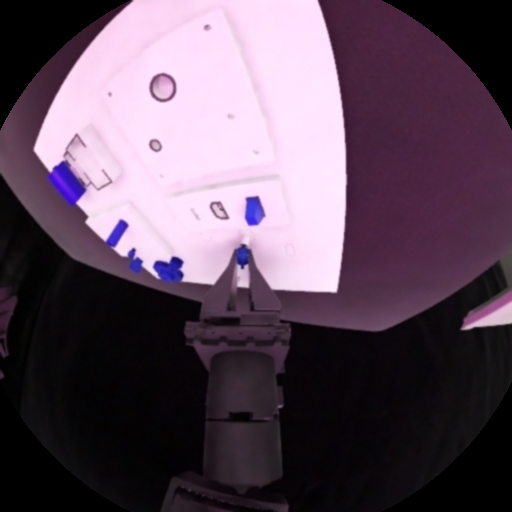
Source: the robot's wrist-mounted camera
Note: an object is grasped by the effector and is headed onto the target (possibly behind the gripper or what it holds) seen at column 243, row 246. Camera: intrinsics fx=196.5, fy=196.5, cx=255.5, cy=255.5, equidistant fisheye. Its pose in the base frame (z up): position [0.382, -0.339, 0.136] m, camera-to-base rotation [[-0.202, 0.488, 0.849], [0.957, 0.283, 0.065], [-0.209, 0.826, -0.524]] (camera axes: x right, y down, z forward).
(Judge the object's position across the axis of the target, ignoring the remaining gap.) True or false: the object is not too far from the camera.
False

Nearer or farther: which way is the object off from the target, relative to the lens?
Farther

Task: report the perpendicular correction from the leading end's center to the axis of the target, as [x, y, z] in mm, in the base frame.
[-4.1, -0.2, 0.0]

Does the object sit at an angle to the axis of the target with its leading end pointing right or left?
left

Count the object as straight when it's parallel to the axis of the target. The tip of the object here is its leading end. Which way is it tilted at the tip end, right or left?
left

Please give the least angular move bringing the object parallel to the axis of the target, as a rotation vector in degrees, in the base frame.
[12, 3, 0]

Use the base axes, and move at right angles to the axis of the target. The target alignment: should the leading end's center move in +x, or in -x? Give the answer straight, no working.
-x

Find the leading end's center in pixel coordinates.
(242, 250)

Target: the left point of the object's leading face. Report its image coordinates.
(236, 249)

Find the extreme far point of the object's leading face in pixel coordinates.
(241, 254)

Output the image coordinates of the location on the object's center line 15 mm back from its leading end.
(242, 262)

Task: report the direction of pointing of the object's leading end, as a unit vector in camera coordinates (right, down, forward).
[-0.01, -0.84, 0.54]

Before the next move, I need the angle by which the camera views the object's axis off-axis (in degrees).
56

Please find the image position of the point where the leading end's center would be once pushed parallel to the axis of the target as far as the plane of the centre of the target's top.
(243, 248)

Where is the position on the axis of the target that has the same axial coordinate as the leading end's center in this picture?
(243, 248)
